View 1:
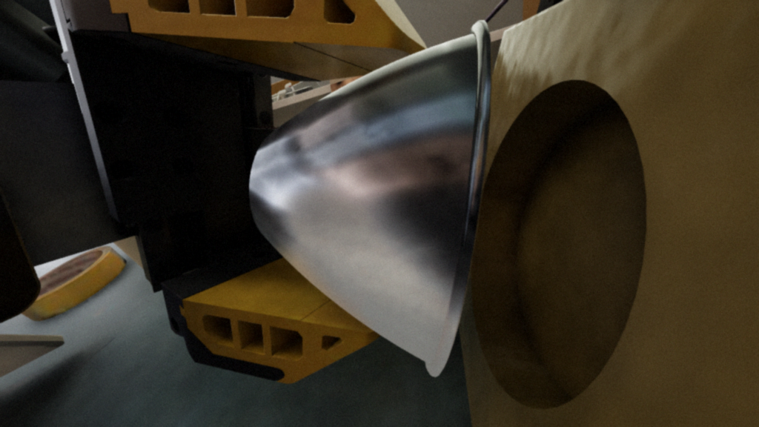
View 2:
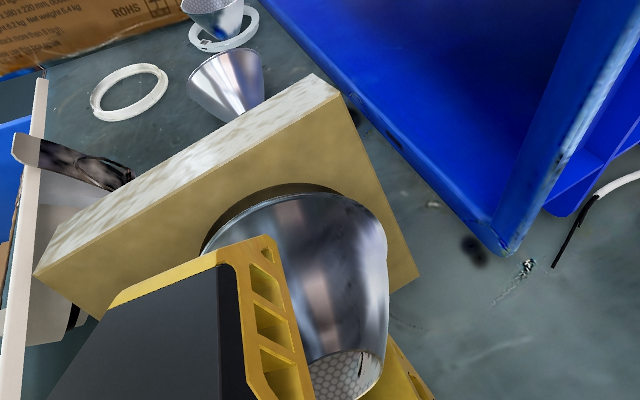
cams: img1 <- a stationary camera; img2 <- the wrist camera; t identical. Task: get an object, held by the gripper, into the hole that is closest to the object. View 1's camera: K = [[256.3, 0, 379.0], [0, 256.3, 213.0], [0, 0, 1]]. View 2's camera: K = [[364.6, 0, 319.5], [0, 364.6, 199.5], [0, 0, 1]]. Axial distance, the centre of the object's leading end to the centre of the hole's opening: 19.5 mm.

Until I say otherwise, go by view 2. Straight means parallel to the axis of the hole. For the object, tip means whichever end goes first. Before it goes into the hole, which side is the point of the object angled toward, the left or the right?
It's angled toward the right.
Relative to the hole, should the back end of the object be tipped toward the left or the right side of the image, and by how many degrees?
Toward the right side, 2 degrees
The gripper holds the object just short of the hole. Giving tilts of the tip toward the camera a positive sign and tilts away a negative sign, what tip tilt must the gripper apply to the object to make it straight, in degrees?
-3°
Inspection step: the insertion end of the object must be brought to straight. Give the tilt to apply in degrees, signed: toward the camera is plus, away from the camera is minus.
-3°
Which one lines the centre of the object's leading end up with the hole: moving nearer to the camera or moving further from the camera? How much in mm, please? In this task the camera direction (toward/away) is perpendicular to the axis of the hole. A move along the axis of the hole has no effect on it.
8.3 mm further
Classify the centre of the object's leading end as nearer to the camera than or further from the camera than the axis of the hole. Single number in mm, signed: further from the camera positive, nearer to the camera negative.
-8.3
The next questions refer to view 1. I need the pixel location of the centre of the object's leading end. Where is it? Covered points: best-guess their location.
[448, 205]
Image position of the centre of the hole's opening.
[513, 236]
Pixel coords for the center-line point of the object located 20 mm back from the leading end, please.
[372, 196]
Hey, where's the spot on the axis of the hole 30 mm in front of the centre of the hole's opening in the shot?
[404, 220]
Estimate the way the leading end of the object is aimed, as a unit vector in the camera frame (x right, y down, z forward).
[0.98, 0.12, -0.16]
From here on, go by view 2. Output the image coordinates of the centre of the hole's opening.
[288, 259]
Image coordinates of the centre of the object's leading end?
[296, 274]
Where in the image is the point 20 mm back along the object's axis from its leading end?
[310, 315]
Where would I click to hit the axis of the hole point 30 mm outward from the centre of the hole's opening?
[307, 308]
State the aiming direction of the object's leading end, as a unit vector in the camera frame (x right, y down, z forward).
[-0.29, -0.54, 0.79]
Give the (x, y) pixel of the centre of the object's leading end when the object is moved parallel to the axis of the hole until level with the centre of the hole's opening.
[285, 245]
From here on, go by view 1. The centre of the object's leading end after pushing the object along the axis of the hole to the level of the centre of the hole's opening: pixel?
[527, 216]
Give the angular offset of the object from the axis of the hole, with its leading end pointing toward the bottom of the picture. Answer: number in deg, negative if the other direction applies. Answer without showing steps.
-1
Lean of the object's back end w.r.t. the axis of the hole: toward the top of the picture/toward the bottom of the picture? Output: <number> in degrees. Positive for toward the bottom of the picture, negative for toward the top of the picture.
1
